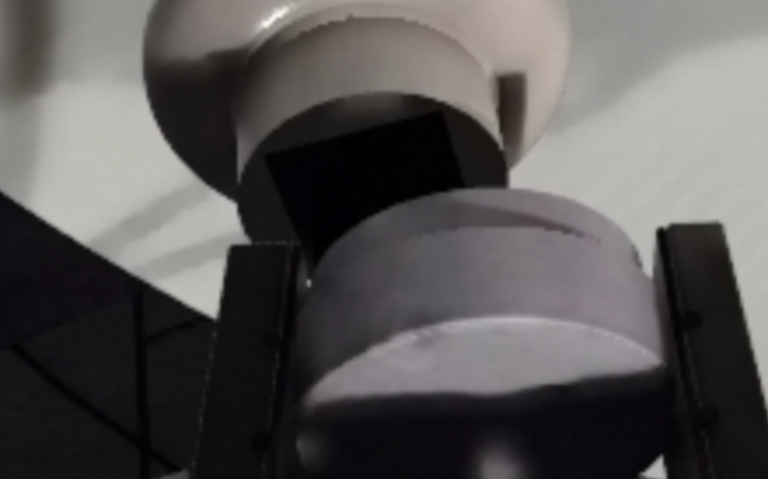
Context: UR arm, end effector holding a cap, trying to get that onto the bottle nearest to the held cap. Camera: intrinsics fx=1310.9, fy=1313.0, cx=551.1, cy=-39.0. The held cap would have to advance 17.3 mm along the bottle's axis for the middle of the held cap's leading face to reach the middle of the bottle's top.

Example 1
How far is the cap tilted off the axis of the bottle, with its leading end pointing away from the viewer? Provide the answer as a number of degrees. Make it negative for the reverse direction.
-6
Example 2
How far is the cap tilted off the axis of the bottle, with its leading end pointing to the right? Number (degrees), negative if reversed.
4
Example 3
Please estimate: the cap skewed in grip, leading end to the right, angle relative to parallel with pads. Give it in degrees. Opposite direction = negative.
-2
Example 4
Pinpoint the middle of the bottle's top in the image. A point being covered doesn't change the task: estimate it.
(375, 195)
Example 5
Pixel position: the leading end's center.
(478, 295)
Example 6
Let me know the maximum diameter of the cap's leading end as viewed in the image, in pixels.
335
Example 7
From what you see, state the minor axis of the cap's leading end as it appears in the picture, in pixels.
196
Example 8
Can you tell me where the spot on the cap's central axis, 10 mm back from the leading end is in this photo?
(483, 377)
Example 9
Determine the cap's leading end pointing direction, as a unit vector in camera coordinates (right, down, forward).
[-0.10, -0.66, 0.75]
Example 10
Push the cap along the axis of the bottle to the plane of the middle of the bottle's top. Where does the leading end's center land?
(459, 183)
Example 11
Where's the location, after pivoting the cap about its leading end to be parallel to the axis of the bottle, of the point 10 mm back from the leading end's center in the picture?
(490, 370)
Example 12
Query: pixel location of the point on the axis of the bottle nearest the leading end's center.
(385, 309)
